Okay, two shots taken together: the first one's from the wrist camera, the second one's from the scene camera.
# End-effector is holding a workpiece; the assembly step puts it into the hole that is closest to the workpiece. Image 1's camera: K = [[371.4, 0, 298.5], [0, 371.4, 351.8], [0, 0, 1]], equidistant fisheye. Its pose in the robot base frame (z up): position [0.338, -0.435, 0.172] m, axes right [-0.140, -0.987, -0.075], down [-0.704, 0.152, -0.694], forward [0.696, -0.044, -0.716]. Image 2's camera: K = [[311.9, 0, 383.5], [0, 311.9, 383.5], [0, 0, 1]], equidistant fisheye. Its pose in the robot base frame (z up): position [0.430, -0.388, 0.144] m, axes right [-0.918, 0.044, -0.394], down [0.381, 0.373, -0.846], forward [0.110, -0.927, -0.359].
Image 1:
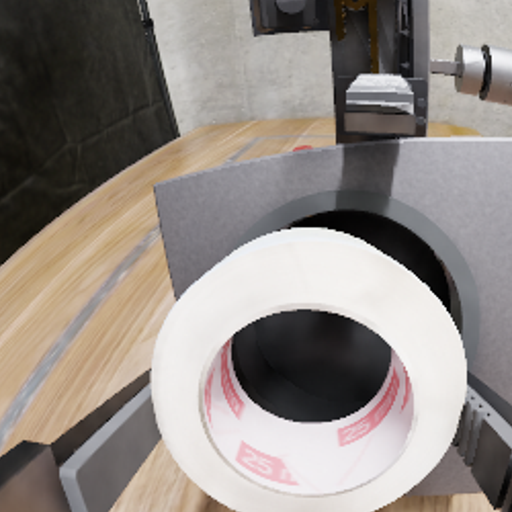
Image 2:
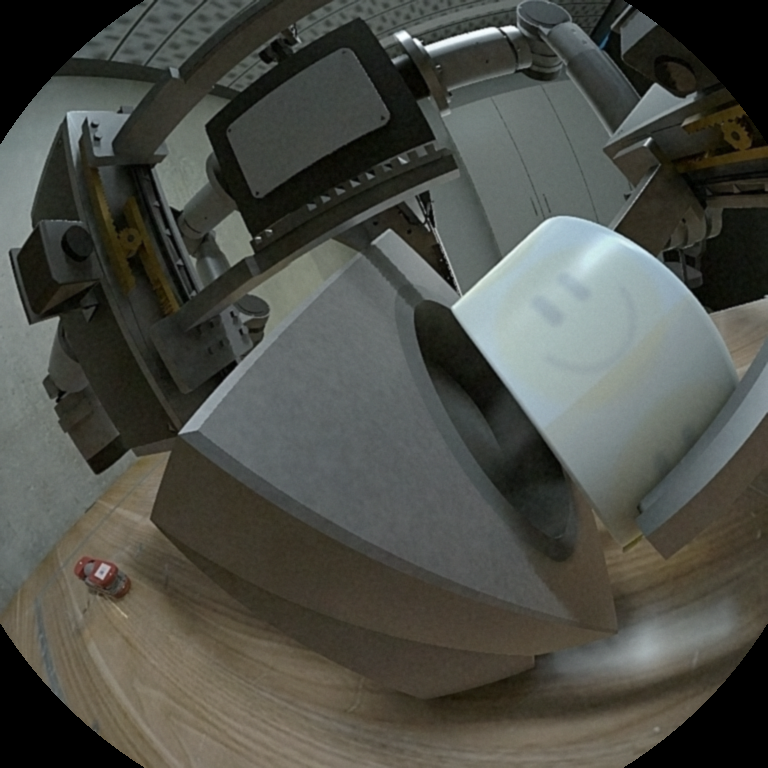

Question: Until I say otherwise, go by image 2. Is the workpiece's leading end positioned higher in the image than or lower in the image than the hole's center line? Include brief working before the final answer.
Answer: Leading end at (545, 425), hole at (507, 407)
Gap along the axis ≈ 7.0 mm
Pushed straight in, it lands at (519, 440)
Its miss has a component of 34.1 px toward the bottom of the picture
Scale that way ≈ 4.09 px/mm
Offset = 34.1 / 4.09 = 8.3 mm
Answer: lower
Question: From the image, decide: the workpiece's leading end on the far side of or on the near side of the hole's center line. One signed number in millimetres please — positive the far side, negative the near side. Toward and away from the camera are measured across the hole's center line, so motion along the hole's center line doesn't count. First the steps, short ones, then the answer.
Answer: Image 2: leading end at (545, 425), hole at (507, 407)
Image 1: leading end at (306, 354), hole at (342, 333)
Let g be the gap along the axis, d the offset away from image 2's camera, and s the offset downward in image 2
s ≈ 8.3 mm
In image 2 it looks 5.4 mm out along the axis: 0.97 g + 0.25 d - 0.01 s = 5.4
In image 1 it looks -7.8 mm across the axis (right is positive): 0.93 d - 0.37 s = -7.8
Solving: g = 7.0 mm, d = -5.1 mm
Answer: -5.1
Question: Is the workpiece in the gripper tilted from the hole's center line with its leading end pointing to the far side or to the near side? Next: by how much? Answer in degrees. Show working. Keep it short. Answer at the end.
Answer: If it were straight, the workpiece would be seen about 80° from end-on
It's seen about 87° from end-on
Its tail end leans 87 - 80 = 7° to the far side, so its leading end points to the near side
Answer: 7° to the near side
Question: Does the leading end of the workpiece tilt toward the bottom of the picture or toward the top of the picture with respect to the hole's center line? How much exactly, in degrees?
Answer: 6° down
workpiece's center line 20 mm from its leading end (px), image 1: (305, 390)
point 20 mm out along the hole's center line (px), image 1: (333, 363)
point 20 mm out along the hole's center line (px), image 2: (573, 362)
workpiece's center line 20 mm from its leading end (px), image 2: (611, 369)
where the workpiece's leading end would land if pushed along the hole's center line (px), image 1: (310, 344)
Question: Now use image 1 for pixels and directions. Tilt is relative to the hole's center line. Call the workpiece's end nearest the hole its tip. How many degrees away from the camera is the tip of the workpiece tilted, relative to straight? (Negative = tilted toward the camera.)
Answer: 3°
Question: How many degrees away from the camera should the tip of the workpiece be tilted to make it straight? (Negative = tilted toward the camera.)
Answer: -3°
